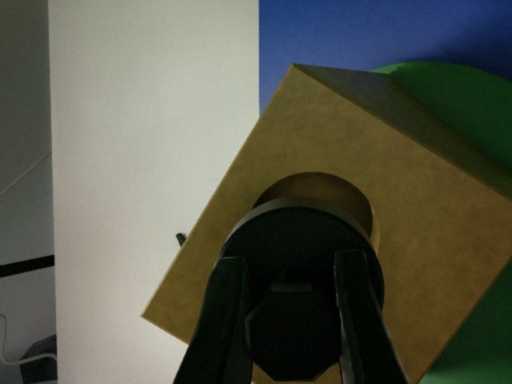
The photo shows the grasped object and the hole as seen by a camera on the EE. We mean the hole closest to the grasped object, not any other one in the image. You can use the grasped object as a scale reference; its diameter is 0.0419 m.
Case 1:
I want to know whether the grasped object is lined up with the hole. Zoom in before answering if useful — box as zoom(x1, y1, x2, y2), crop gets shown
zoom(180, 114, 450, 384)
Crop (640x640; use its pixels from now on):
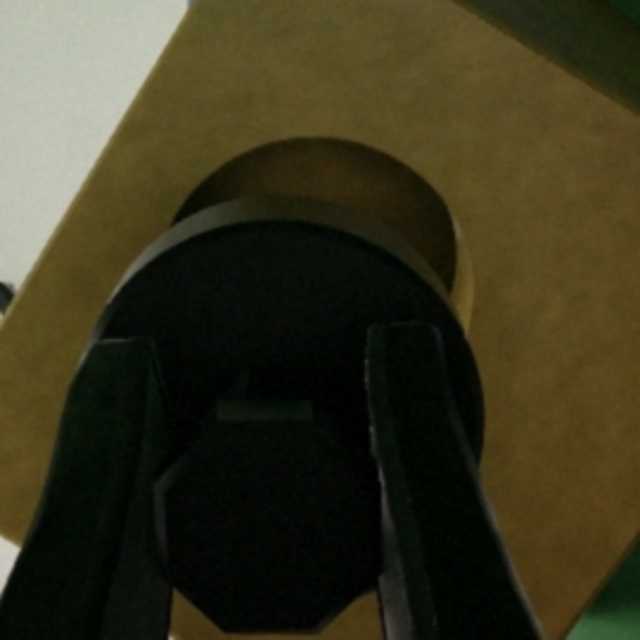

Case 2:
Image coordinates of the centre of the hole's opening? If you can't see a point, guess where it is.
[313, 292]

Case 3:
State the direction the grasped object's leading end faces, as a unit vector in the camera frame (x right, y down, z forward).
[0.09, -0.17, 0.98]

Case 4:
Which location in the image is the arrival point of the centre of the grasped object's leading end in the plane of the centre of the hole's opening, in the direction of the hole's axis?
[281, 295]

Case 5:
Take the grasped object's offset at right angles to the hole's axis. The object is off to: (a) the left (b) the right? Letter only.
a

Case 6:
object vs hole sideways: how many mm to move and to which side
4.3 mm, right

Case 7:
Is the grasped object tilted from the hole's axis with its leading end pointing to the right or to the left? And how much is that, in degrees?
right, 1 deg

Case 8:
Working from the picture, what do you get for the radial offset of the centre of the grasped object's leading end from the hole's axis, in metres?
0.0043 m
